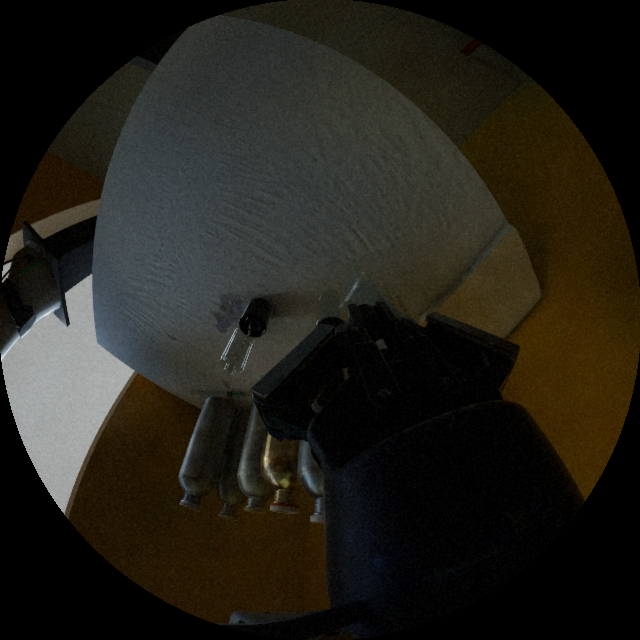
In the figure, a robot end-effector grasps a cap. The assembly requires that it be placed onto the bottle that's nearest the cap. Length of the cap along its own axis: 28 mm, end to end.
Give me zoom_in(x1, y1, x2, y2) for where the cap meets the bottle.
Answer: zoom_in(310, 250, 410, 350)
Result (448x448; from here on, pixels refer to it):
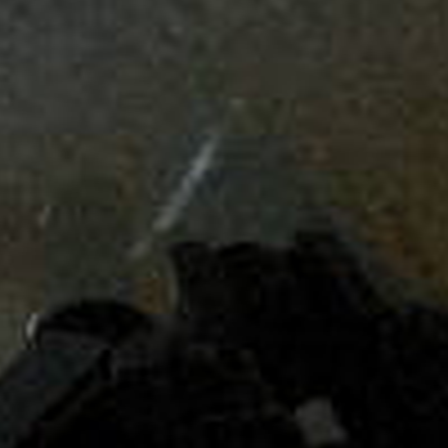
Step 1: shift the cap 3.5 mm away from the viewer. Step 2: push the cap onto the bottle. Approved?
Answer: No. That move goes the wrong way. Tilt the cap's rear end 2 degrees to the left, pivoting on its leading end. Move the cap 3.5 mm toward the viewer. Then slide it straight on.
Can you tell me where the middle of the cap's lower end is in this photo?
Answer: x=240, y=286
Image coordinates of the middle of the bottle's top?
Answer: x=226, y=239
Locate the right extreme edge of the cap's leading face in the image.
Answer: x=289, y=271
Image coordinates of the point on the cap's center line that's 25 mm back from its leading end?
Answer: x=268, y=368
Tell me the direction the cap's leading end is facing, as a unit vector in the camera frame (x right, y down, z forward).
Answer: [-0.03, -0.56, 0.83]
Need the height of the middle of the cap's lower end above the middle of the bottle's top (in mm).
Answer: 12.2 mm
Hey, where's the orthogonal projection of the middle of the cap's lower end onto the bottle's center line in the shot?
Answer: x=235, y=272
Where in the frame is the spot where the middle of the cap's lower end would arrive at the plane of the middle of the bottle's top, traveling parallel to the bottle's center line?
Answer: x=230, y=253
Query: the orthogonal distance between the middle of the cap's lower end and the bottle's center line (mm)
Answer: 3.5 mm
